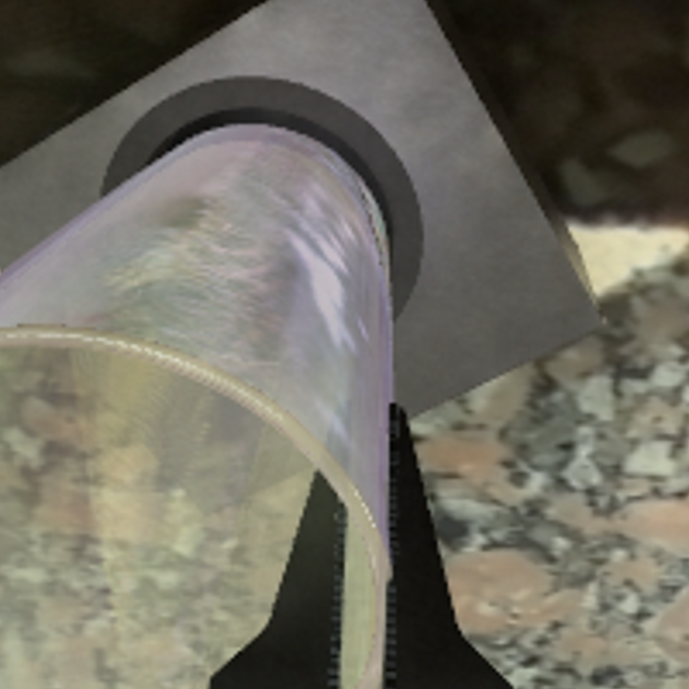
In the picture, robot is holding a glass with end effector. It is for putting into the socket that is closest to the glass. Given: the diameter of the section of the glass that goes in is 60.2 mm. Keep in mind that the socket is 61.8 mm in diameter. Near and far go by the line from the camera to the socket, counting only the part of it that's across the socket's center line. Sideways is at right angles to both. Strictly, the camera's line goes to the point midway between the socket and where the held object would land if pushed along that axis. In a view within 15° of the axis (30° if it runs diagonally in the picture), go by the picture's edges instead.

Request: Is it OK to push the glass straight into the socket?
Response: Not yet. Shift the glass 1 mm to the left and 5 mm away from the viewer. Then slide it straight in.
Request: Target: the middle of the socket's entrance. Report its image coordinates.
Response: (261, 238)
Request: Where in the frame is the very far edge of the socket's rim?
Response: (216, 343)
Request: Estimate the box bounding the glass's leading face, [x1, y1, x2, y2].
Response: [137, 123, 386, 356]
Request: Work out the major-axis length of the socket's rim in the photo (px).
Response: 269 px
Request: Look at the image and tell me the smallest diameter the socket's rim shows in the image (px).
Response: 241 px
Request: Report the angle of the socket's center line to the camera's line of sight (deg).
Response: 25 degrees
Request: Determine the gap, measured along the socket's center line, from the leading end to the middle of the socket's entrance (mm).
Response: 14 mm
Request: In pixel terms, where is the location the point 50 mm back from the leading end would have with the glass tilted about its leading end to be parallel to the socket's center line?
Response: (214, 360)
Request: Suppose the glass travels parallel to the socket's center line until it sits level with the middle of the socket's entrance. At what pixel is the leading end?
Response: (271, 222)
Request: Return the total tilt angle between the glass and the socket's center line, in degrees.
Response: 2 degrees
